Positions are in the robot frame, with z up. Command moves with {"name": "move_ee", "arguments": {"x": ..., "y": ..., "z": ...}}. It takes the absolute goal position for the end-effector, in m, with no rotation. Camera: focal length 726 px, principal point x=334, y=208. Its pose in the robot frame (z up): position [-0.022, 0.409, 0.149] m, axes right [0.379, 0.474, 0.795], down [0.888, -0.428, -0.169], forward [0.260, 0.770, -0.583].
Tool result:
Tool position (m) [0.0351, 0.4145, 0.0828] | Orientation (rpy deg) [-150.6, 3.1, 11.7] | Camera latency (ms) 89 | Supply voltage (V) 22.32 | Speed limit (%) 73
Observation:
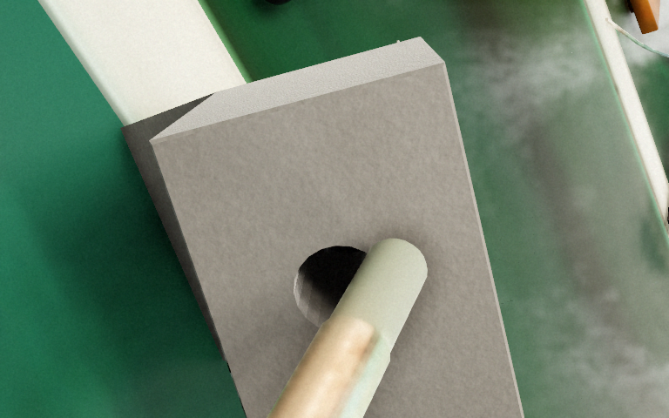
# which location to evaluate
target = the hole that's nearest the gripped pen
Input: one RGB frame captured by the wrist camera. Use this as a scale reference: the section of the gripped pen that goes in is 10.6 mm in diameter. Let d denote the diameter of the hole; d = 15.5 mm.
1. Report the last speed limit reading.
73%

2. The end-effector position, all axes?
[0.0351, 0.4145, 0.0828]

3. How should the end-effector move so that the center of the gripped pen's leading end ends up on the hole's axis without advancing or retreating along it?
{"name": "move_ee", "arguments": {"x": 0.0384, "y": 0.4091, "z": 0.0726}}
